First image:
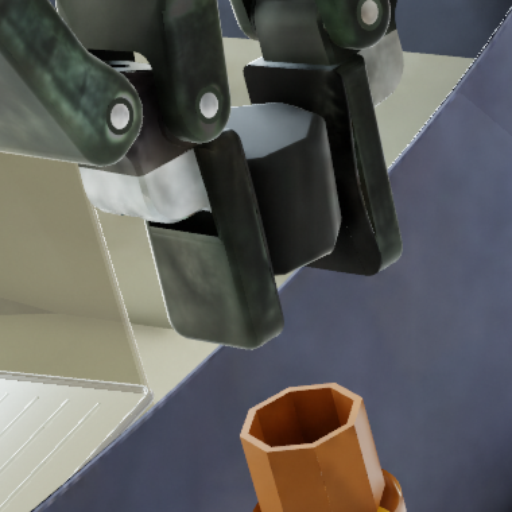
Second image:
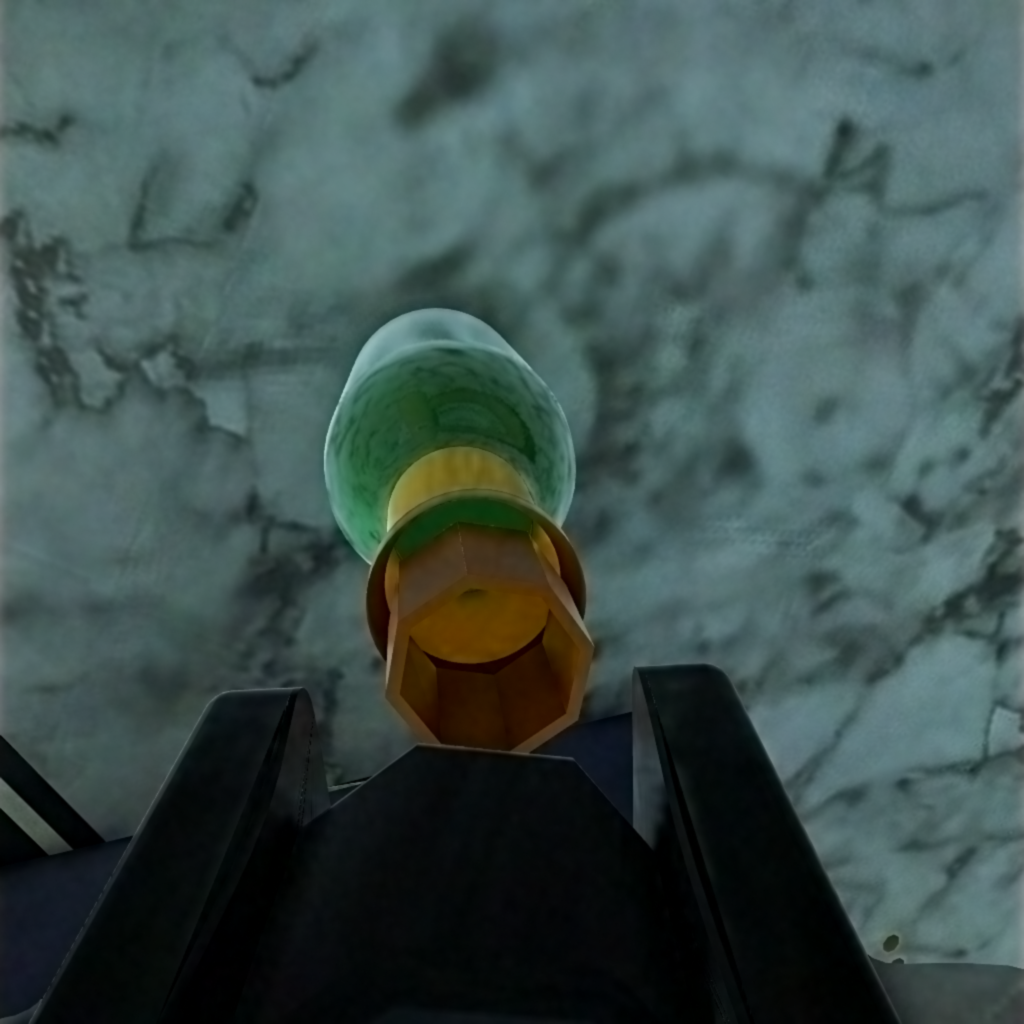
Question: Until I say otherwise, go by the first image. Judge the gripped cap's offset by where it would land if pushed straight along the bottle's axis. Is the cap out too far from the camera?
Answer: Yes

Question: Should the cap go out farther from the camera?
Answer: No

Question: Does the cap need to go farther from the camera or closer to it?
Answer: Closer to the camera, by 3.8 mm.

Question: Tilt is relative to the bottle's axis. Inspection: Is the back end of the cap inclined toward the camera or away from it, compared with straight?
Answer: The back end is inclined 3° away from the camera.

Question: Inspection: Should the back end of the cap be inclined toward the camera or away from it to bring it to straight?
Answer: The back end should be inclined 3° toward the camera.

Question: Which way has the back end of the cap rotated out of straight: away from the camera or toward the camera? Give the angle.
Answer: Away from the camera, 3°

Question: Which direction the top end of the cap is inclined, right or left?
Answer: It is inclined to the right.

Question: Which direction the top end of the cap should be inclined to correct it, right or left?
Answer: It should be inclined to the left.

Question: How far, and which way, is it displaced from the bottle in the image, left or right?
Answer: 2.0 mm right

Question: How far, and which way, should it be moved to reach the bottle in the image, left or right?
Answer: 2.0 mm left

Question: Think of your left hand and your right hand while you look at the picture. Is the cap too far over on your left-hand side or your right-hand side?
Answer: It's too far over on the right-hand side.
